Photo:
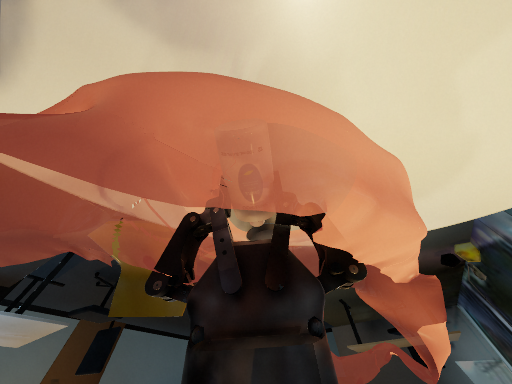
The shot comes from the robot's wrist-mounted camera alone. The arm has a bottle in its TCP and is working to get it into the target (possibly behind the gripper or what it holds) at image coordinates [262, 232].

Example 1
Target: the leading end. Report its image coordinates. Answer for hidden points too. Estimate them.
(257, 220)
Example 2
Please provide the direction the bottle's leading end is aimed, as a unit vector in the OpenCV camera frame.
[0.13, 0.77, 0.63]
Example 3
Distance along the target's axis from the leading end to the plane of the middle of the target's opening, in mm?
26 mm
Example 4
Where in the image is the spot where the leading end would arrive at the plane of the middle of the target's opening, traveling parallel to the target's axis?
(262, 233)
